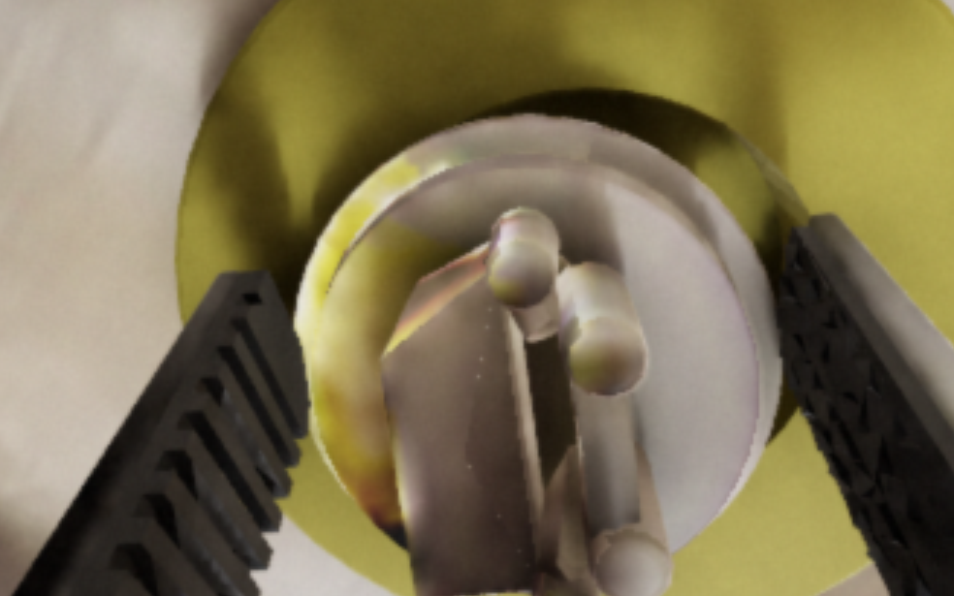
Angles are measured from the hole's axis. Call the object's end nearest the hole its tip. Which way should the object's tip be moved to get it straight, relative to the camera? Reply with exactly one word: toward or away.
toward

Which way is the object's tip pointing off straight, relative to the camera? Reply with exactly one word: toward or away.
away

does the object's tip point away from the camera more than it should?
yes

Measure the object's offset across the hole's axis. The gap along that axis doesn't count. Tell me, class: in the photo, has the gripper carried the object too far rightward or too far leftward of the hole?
It has carried it too far leftward.

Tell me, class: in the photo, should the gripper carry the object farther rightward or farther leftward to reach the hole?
It should carry it farther rightward.
